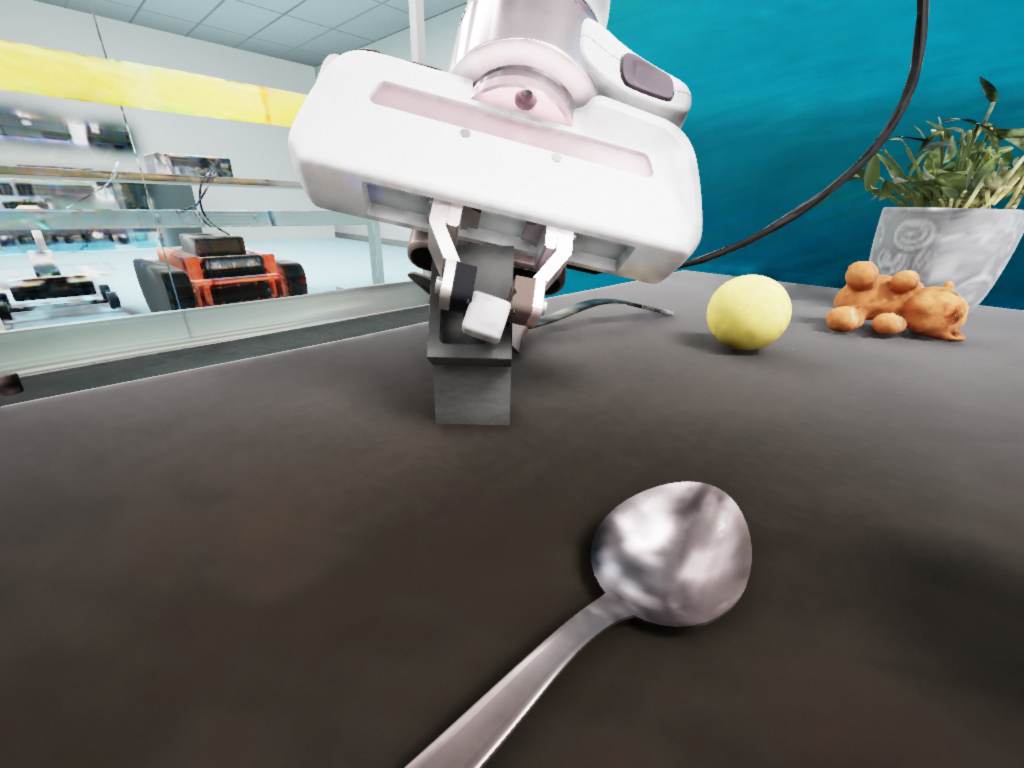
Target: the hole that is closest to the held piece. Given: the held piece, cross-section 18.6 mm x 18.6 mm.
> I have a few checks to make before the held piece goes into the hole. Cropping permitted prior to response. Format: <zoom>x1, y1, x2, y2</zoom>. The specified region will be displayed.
<zoom>440, 250, 590, 400</zoom>
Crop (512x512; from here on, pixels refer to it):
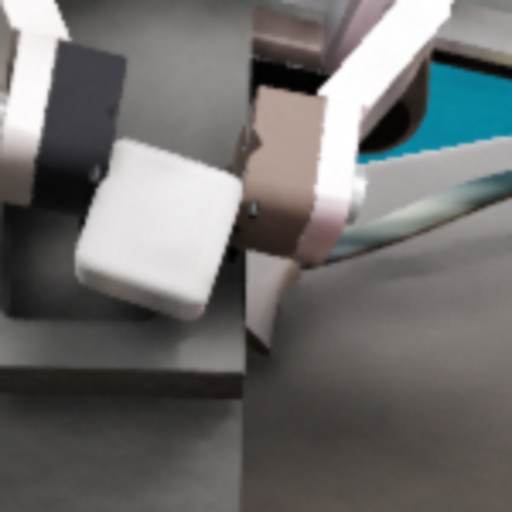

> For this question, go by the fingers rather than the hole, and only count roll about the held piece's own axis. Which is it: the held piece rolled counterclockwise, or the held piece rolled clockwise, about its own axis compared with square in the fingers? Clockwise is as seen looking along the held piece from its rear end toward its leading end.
clockwise

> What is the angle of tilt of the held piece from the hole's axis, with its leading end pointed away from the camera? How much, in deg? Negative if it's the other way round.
8

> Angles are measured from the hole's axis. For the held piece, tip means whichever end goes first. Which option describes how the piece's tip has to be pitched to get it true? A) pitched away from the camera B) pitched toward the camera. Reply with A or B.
B

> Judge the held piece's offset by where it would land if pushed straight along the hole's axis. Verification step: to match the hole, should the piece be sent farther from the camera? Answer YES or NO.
YES

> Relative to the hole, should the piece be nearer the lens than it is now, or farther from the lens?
Farther

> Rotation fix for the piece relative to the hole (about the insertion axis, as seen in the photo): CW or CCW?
CCW

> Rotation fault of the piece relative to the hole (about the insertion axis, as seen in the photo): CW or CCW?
CW

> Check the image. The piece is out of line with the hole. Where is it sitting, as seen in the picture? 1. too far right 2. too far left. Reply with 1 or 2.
1

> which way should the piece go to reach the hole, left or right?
left

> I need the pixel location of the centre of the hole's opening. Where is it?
(81,242)

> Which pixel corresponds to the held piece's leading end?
(155,245)

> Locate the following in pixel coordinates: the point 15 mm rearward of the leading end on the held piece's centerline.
(159,225)

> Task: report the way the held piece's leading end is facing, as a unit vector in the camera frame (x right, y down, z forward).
[-0.09, 0.04, 1.00]

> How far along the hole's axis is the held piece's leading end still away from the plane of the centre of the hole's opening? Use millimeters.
3.8 mm

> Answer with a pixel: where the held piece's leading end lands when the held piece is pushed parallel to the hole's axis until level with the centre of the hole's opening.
(157,252)

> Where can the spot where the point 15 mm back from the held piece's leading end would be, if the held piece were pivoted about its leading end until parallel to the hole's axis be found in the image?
(150,211)

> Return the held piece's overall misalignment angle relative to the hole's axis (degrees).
8°
